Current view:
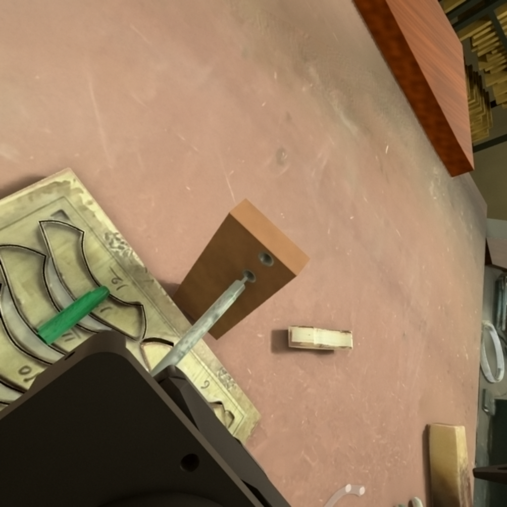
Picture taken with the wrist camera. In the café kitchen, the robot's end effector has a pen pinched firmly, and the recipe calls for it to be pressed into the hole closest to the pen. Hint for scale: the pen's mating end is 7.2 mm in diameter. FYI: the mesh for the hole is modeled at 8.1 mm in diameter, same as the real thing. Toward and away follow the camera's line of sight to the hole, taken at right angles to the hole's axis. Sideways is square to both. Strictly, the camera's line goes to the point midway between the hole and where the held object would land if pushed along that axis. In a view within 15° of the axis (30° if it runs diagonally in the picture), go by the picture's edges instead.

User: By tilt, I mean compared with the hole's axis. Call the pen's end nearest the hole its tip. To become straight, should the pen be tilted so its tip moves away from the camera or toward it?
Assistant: It should be tilted so its tip moves away from the camera.

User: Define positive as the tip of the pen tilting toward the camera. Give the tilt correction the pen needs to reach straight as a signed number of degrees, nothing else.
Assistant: -2
